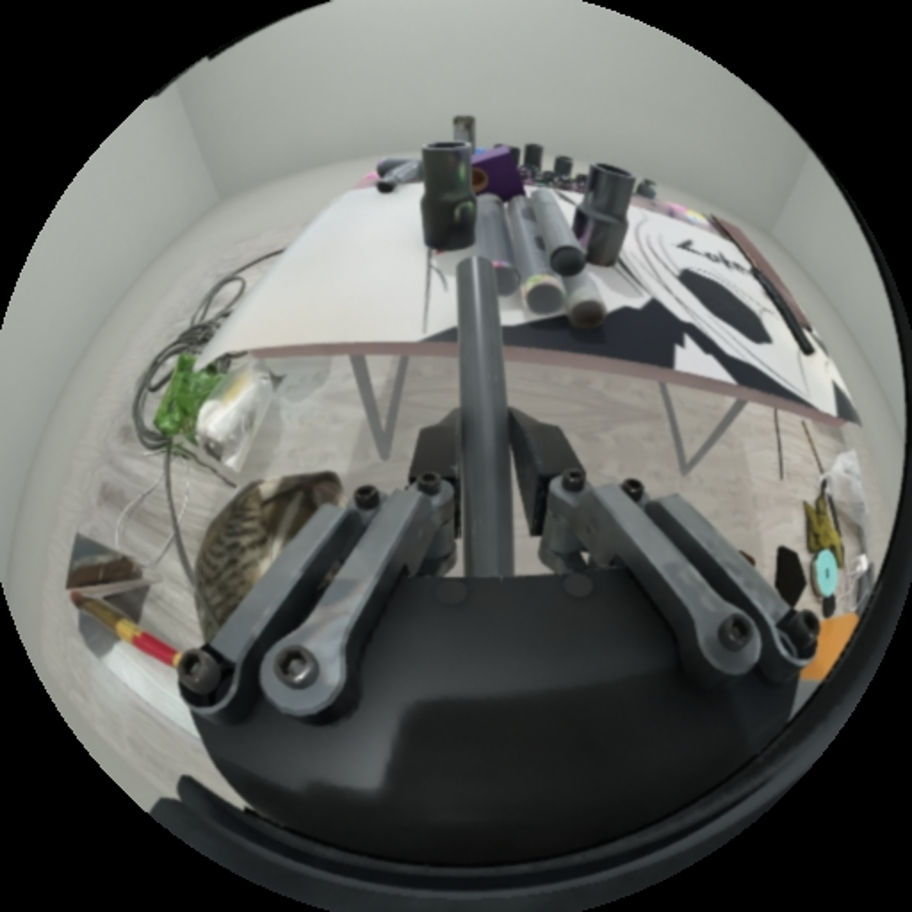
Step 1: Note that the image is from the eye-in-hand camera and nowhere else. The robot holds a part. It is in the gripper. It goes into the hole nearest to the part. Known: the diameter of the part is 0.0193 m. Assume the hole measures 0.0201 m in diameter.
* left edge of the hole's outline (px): x=462, y=180
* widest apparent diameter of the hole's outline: 23 px
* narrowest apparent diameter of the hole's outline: 20 px
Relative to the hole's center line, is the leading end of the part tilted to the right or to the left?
left
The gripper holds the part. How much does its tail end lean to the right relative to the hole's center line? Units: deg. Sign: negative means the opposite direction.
3
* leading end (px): x=475, y=269
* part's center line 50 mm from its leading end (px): x=481, y=354
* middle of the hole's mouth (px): x=473, y=179
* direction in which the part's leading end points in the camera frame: [-0.02, -0.98, 0.19]
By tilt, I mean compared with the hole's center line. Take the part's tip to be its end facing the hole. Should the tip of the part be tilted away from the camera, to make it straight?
Yes
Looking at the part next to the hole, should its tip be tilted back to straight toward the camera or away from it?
Its tip should be tilted back away from the camera.
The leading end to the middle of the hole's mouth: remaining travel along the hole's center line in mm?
Can't tell exactly at this size: probably 132 to 164 mm. A closer look would settle it.
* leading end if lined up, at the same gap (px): x=474, y=267
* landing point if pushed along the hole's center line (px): x=474, y=181
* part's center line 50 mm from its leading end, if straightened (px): x=475, y=336
